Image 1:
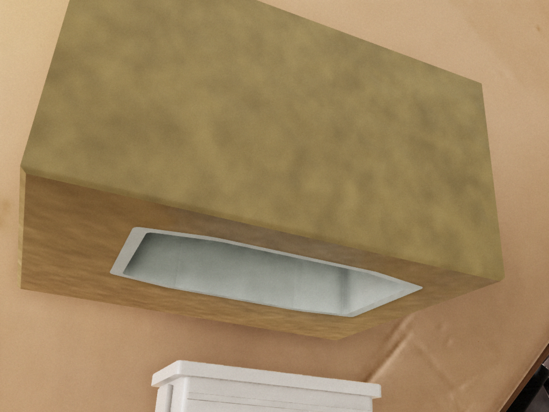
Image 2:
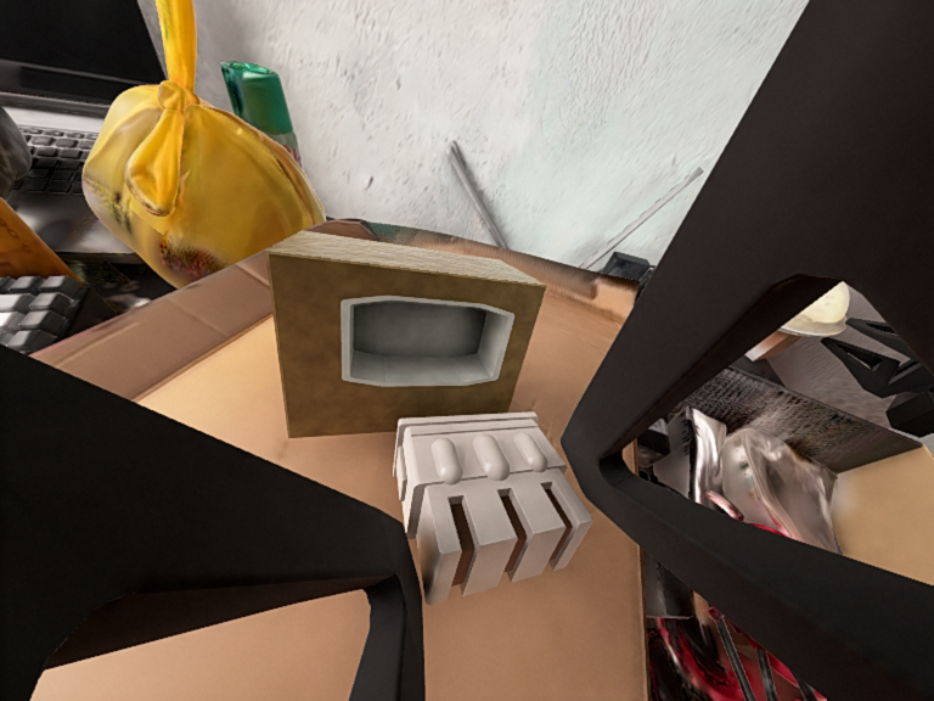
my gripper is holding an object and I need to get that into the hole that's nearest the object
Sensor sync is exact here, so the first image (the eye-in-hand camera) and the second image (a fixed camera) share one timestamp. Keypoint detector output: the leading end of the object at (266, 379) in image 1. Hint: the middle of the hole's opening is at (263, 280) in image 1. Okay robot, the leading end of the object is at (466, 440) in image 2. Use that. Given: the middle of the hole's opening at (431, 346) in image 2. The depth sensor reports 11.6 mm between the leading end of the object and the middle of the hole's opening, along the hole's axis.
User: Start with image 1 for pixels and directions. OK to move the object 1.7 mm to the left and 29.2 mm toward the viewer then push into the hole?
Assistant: Yes. It's already straight, so go ahead.
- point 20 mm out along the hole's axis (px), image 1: (254, 405)
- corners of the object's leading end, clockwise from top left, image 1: (151, 373), (177, 359), (382, 384), (332, 394)
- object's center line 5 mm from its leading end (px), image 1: (264, 404)
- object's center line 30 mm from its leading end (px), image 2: (505, 539)
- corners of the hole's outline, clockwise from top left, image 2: (349, 296), (510, 310), (491, 382), (349, 383)
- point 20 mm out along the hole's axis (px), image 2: (446, 385)
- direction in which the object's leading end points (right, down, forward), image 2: [-0.29, -0.47, 0.83]
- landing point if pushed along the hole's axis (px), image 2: (457, 416)
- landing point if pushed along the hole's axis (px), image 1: (269, 323)
